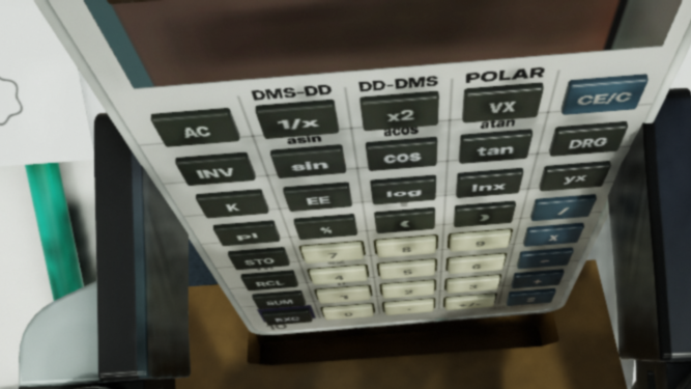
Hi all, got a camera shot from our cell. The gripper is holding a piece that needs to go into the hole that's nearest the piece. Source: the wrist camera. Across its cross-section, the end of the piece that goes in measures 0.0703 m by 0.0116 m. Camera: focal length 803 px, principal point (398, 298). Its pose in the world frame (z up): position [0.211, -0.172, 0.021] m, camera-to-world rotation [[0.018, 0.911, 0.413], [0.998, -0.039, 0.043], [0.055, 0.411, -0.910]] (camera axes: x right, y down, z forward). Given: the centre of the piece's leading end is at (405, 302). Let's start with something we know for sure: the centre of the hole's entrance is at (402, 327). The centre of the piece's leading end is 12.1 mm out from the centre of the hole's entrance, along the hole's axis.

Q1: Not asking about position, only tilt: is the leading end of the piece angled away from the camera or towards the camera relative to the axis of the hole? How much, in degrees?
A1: 11° away
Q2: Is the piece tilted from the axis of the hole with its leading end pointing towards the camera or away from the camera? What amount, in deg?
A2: 11° away
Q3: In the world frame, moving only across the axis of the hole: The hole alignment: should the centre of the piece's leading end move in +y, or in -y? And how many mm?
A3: 1 mm -y
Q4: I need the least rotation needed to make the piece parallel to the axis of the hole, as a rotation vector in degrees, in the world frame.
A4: [-1, -11, -2]
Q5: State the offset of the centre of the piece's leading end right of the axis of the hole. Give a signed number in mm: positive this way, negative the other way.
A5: 1
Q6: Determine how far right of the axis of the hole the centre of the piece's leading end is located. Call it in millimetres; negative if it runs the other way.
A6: 1
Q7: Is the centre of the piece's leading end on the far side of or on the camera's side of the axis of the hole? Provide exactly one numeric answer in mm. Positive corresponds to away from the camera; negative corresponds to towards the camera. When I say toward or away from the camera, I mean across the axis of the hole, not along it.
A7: 0
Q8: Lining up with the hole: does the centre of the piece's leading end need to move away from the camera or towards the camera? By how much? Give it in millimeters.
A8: 0 mm
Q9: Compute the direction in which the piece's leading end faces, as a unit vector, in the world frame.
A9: [0.70, 0.06, -0.71]
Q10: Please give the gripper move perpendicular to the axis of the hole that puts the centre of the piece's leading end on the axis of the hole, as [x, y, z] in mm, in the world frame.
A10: [-0.2, -0.8, -0.3]
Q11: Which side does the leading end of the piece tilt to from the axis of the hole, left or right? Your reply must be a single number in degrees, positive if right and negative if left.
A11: 1
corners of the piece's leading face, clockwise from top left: (257, 292), (549, 268), (556, 312), (258, 337)
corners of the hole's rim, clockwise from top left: (248, 309), (548, 289), (560, 344), (247, 366)
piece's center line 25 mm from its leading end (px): (402, 259)
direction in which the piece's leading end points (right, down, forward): [0.03, 0.35, 0.94]
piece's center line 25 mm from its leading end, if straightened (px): (405, 238)
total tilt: 11°
